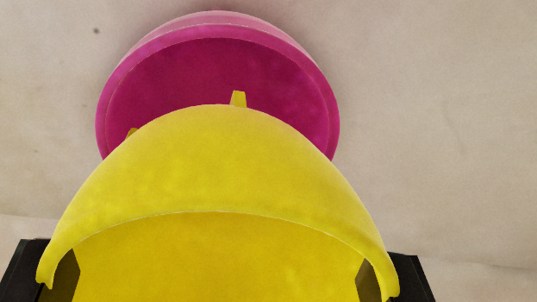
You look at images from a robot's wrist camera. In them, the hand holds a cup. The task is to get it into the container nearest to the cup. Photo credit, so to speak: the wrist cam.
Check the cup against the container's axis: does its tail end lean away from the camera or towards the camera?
away

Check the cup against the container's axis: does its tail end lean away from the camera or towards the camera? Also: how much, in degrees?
away, 5°

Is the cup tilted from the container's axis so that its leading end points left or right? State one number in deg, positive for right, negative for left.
+1

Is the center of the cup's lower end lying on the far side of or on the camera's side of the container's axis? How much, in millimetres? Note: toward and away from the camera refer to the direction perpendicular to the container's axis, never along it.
far side, 3 mm
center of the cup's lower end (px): (218, 165)
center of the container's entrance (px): (216, 143)
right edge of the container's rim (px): (329, 143)
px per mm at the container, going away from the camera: 3.3
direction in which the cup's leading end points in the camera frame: [0.03, -0.62, 0.78]
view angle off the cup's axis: 46°
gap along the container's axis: 5 mm
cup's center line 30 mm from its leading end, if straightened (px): (218, 280)
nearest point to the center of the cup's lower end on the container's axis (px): (216, 155)
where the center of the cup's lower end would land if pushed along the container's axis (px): (218, 153)
